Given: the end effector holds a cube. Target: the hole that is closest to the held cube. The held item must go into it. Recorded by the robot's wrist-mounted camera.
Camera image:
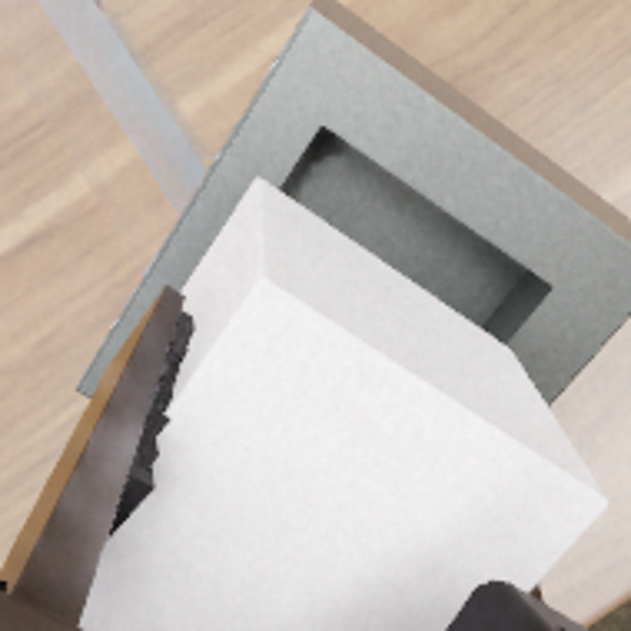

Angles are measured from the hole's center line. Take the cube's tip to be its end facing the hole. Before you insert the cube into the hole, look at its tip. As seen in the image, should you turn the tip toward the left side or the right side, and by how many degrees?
The right side, 6 degrees
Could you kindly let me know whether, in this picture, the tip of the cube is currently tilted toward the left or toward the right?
The tip is tilted toward the left.
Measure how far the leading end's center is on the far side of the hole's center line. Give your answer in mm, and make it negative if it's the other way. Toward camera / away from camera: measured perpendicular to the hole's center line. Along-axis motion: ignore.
4
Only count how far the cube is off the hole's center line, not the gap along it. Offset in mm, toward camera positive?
-4 mm
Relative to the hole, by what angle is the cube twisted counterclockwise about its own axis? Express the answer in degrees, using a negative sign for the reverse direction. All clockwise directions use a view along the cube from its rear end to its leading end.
-1
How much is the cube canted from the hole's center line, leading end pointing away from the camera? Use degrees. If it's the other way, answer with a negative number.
3
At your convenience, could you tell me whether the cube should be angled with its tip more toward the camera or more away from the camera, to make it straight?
Toward
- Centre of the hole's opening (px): (359, 319)
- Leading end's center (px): (301, 389)
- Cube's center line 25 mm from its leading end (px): (307, 441)
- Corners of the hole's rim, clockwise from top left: (321, 124), (554, 287), (391, 481), (172, 350)
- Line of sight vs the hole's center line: 23°
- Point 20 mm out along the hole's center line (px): (359, 354)
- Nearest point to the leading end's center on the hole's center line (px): (358, 377)
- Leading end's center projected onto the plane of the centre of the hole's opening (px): (308, 330)
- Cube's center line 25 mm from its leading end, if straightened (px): (293, 447)
